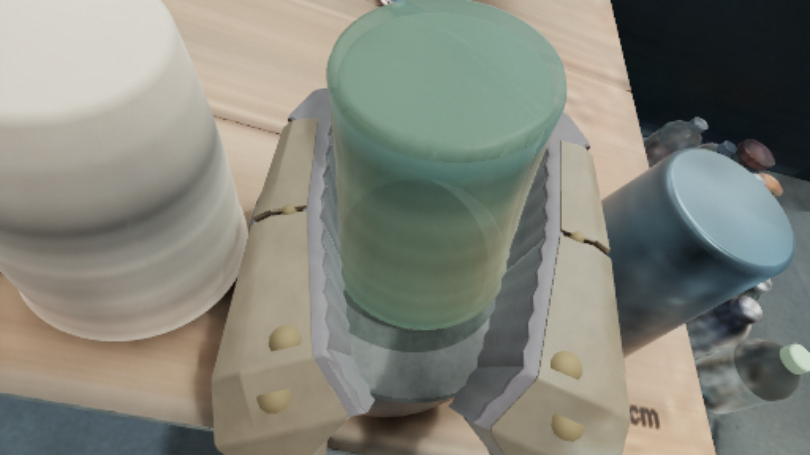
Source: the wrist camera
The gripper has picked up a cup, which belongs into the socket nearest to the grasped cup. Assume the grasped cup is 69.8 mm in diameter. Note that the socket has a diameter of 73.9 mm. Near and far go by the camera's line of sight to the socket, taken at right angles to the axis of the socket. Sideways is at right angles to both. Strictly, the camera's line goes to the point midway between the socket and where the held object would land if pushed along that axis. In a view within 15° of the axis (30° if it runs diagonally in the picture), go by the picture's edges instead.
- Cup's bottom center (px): (421, 244)
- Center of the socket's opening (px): (406, 243)
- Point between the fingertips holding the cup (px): (437, 115)
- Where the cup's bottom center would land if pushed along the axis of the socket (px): (414, 255)
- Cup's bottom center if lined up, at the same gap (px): (412, 232)
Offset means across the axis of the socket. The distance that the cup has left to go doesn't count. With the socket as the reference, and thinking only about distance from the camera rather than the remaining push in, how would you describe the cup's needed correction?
Further from the camera
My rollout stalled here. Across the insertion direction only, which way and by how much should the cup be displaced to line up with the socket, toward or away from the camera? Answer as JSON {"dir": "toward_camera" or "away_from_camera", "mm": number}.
{"dir": "away_from_camera", "mm": 2.9}
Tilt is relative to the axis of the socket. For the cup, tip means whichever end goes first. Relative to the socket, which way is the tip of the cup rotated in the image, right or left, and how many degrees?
Right, 13 degrees
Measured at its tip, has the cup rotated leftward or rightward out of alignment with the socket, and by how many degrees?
Rightward, 13°
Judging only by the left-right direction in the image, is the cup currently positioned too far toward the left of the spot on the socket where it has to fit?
No
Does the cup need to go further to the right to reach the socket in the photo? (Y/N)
N
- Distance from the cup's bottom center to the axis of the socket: 6.3 mm
